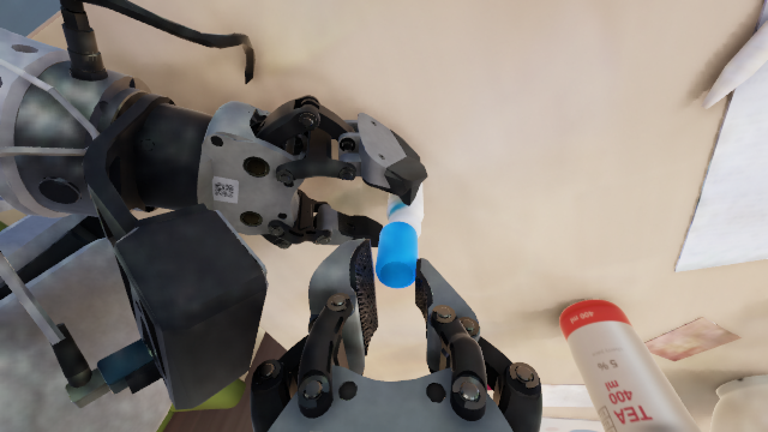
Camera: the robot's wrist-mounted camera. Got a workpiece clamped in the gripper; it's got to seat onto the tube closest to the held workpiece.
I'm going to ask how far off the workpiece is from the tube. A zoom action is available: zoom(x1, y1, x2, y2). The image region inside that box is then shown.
zoom(350, 170, 470, 290)
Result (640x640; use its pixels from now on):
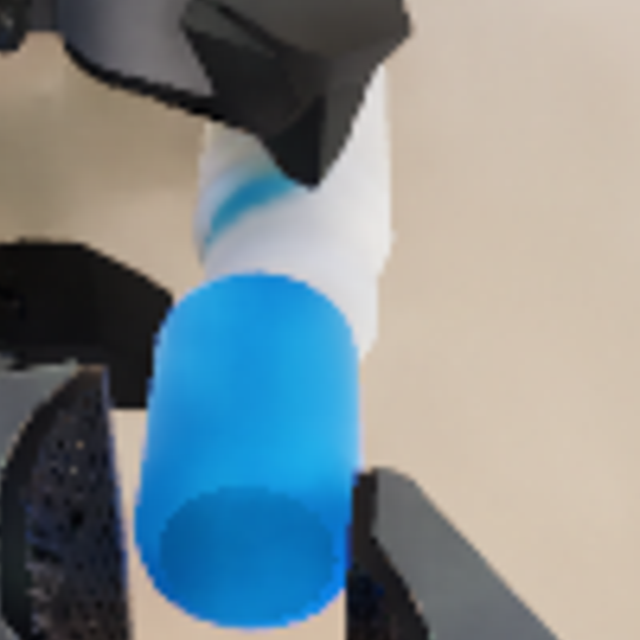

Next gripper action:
Swing the workpiece's rear end 8 deg away from the camera, pivoting on its leading end. Move the workpiece 4 mm right and 3 mm towards the camera. Then guide it straight on.
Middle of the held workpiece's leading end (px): (257, 356)
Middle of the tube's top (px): (287, 326)
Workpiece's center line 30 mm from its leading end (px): (248, 517)
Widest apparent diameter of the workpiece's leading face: 201 px
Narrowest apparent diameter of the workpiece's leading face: 166 px
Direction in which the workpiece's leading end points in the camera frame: [0.07, -0.50, 0.86]
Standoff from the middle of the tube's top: 3 mm
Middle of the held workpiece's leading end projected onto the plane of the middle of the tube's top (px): (258, 341)
